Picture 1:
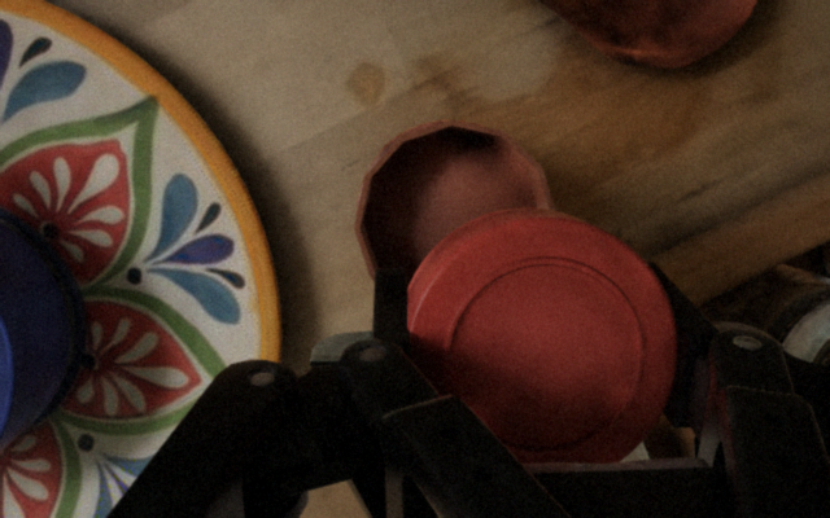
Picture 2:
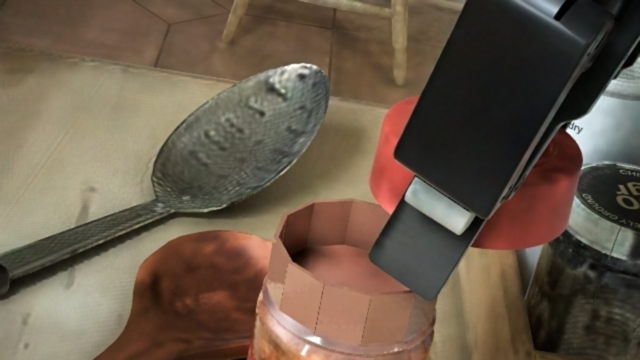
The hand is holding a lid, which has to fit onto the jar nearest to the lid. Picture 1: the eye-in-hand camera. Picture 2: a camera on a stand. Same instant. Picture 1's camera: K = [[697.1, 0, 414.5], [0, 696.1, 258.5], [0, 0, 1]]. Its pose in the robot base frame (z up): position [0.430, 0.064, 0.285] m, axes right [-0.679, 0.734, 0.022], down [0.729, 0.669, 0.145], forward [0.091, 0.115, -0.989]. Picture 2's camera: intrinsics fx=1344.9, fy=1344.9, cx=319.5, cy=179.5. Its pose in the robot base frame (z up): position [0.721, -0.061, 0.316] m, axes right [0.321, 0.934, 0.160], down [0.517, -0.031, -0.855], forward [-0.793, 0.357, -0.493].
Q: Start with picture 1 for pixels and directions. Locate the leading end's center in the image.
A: [524, 333]
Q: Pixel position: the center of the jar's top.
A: [455, 223]
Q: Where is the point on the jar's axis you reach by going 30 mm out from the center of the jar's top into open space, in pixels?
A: [467, 237]
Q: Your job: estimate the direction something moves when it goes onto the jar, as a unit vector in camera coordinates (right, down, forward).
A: [-0.02, -0.14, 0.99]
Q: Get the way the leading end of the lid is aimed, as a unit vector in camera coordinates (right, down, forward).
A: [-0.04, -0.12, 0.99]
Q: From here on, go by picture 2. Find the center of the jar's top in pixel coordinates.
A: [361, 244]
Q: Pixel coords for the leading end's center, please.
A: [468, 196]
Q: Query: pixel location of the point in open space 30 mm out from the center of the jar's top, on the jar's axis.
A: [380, 152]
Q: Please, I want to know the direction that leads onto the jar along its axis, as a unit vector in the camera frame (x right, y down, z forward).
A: [-0.16, 0.86, 0.49]
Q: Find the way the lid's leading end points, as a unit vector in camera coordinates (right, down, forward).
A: [-0.15, 0.87, 0.47]
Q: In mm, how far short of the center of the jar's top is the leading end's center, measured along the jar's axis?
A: 19.4 mm
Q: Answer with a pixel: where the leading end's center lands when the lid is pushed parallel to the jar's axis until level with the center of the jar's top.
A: [454, 254]
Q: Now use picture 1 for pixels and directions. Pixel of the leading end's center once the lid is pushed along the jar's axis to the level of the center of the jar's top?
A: [510, 314]
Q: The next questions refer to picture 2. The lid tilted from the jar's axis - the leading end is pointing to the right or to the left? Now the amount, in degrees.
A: 1° right
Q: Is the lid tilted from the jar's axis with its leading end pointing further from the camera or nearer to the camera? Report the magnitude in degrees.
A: 1° nearer
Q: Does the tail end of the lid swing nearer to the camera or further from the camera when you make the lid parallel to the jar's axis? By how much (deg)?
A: 1° nearer
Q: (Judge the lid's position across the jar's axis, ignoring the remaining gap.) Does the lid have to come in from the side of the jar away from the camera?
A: Yes
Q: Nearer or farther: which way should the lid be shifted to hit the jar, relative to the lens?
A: Nearer
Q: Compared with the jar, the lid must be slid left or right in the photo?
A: Left
